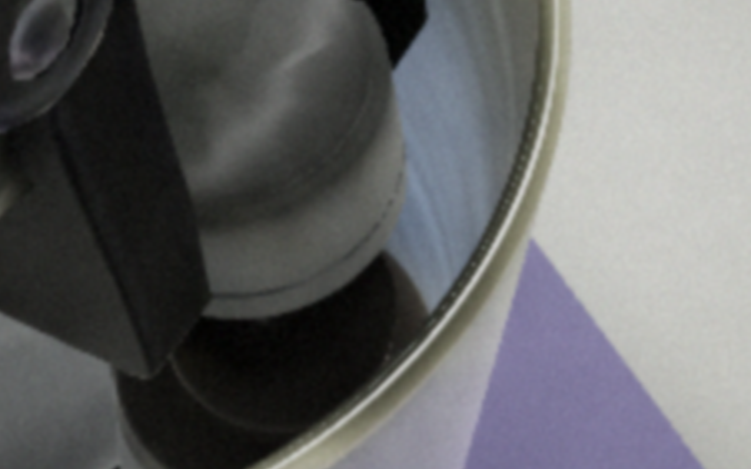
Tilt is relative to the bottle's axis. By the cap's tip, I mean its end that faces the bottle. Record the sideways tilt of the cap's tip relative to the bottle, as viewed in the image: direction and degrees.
Right, 9°
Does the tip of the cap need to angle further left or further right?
Further left
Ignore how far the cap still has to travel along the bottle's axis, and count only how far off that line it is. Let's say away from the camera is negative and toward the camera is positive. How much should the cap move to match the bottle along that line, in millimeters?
+5.1 mm
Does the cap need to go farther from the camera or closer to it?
Closer to the camera, by 5.1 mm.
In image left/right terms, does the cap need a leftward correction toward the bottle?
No
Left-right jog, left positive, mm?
-2.6 mm
